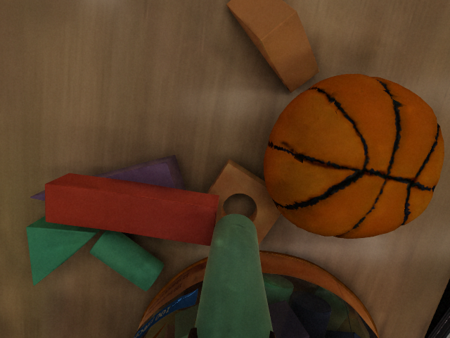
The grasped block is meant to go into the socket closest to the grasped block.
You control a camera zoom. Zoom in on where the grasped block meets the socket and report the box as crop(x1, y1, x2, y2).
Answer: crop(100, 108, 330, 338)
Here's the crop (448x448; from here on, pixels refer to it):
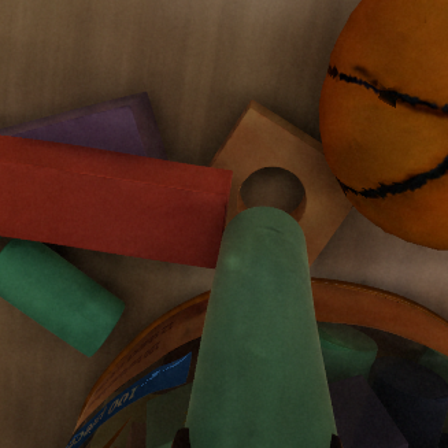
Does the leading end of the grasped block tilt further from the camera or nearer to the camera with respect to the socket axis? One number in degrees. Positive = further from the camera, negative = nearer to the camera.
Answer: 1
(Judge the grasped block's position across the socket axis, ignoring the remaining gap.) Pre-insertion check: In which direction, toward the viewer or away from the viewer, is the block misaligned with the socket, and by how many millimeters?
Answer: Toward the viewer, 2 mm
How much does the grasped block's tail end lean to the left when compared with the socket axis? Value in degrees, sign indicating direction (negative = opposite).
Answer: -1
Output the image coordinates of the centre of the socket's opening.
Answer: [271, 201]
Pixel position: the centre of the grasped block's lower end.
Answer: [263, 244]
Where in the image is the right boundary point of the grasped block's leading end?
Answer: [305, 246]
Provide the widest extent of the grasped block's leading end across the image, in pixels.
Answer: 84
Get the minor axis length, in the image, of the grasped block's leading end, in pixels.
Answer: 77
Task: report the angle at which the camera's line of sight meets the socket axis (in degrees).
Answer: 22
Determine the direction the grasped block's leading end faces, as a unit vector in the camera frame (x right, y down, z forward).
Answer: [0.04, -0.22, 0.97]
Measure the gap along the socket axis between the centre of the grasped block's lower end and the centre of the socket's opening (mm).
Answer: 56
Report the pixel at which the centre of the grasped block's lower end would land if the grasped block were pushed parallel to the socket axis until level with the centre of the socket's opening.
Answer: [266, 197]
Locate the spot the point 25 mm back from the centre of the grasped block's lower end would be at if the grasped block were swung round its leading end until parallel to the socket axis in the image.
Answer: [261, 273]
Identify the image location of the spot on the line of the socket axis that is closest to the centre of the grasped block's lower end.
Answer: [269, 249]
